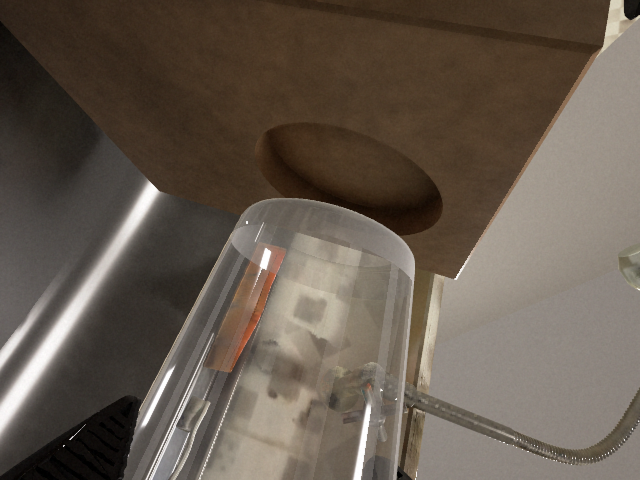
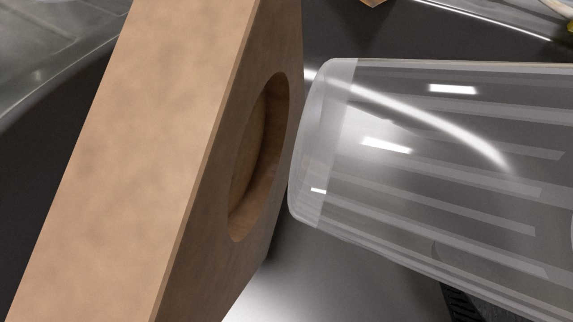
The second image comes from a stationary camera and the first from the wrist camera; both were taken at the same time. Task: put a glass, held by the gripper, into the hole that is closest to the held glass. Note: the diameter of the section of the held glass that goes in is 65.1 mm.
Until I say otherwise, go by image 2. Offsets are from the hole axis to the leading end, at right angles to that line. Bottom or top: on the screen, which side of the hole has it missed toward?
top

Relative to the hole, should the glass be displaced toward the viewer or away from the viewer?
Toward the viewer

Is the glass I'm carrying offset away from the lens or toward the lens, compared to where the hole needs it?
It's offset away from the lens.

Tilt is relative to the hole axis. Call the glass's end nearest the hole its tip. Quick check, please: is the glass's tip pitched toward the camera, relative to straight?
No
